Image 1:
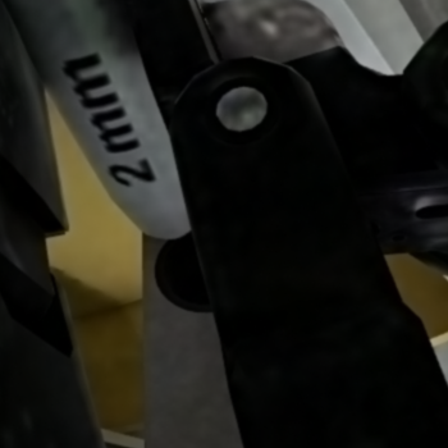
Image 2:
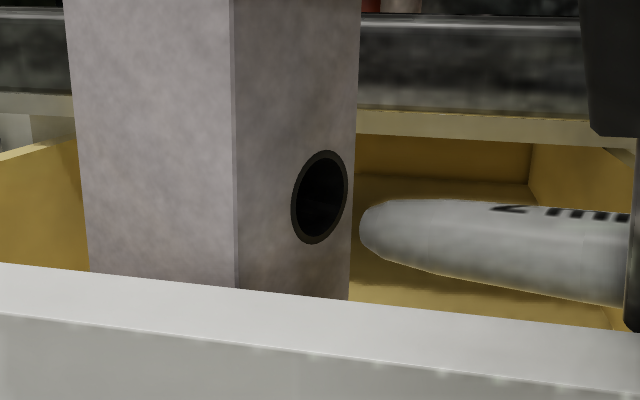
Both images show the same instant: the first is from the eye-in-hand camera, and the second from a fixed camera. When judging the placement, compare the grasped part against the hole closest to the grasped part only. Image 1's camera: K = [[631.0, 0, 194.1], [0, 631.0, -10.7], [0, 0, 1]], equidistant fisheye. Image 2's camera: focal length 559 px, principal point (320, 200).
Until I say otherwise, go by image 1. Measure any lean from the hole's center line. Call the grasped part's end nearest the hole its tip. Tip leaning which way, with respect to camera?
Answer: Away from the camera.
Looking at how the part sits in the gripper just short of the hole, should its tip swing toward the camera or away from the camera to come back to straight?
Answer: Its tip should swing 5.7° toward the camera.
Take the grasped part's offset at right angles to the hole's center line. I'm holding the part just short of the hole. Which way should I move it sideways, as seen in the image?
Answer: Right.
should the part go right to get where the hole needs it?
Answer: yes
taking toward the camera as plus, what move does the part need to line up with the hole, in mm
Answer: +8.3 mm
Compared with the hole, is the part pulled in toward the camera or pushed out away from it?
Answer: Pushed out
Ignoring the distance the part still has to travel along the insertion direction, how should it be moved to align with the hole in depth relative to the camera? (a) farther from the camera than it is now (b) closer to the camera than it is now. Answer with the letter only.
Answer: b
